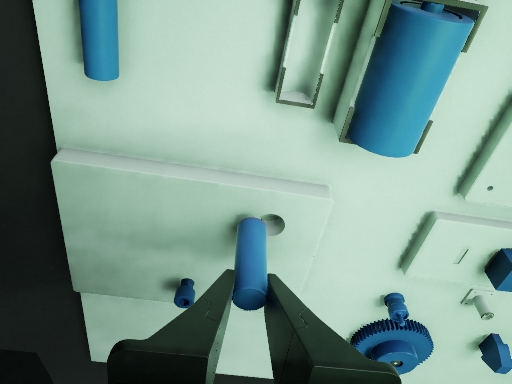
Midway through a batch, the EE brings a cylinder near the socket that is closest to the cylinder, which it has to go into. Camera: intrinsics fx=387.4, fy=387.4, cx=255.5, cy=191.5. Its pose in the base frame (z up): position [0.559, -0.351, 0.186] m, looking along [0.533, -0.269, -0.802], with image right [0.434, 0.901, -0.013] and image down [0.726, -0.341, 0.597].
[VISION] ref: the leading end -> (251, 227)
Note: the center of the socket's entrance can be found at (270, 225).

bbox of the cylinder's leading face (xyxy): [237, 216, 266, 238]
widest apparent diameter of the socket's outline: 29 px
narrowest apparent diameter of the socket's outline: 22 px
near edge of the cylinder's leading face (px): (251, 216)
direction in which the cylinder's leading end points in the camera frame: [0.01, -0.58, 0.82]
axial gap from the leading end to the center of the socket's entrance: 0.0074 m
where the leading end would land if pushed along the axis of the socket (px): (252, 219)
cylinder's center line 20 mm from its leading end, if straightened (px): (250, 254)
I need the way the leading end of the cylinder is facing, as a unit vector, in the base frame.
[0.02, -0.01, -1.00]
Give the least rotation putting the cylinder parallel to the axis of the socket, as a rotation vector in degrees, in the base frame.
[1, 1, 0]
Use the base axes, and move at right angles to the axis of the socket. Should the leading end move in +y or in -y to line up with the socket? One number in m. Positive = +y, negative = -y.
+0.0072
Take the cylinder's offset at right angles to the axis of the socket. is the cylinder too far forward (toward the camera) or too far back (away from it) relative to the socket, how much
too far forward, 4.8 mm
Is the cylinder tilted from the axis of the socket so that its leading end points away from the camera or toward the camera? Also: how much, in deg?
1° away
